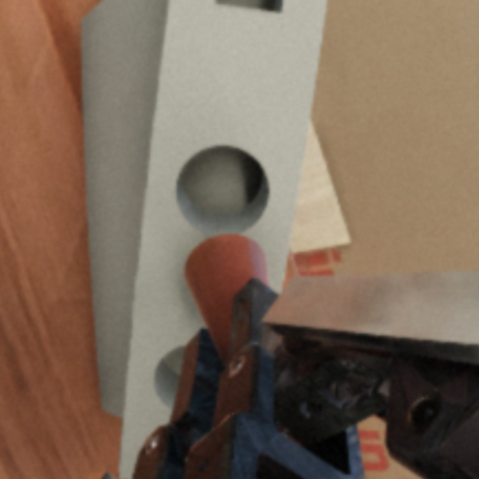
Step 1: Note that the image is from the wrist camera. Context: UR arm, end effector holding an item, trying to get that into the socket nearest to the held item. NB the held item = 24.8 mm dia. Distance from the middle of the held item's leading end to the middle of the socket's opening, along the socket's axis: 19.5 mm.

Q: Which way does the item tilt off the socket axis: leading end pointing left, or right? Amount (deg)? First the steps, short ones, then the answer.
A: Leading end at [225, 268]
10 mm back along its center line: [231, 289]
If it were straight, that would be at [226, 280]
The difference has a component of 5.0 px right
At about 3.57 px/mm, that's 5.0 / 3.57 = 1.4 mm
Its back end leans asin(1.4 / 10) = 8° that way, so its leading end points left
Answer: 8 degrees left
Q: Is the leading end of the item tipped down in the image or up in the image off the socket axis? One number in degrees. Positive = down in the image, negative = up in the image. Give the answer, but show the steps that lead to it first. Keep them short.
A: Leading end at [225, 268]
10 mm back along its center line: [231, 289]
If it were straight, that would be at [226, 280]
The difference has a component of 9.3 px down in the image
At about 3.32 px/mm, that's 9.3 / 3.32 = 2.8 mm
Its back end leans asin(2.8 / 10) = 16° that way, so its leading end points up in the image
Answer: -16
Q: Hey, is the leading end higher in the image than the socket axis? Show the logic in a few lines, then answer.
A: Leading end at [225, 268], socket at [222, 191]
Gap along the axis ≈ 19.5 mm
Pushed straight in, it lands at [224, 249]
Its miss has a component of 57.4 px down in the image
Scale that way ≈ 3.02 px/mm
Offset = 57.4 / 3.02 = 19.0 mm
Answer: No
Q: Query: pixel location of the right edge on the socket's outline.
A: [269, 191]
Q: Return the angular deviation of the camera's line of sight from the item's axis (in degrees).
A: 37
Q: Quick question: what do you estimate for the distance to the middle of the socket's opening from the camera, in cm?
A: 20.3 cm
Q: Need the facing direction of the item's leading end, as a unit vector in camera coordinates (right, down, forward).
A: [-0.15, -0.47, 0.87]
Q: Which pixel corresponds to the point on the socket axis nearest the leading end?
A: [223, 206]
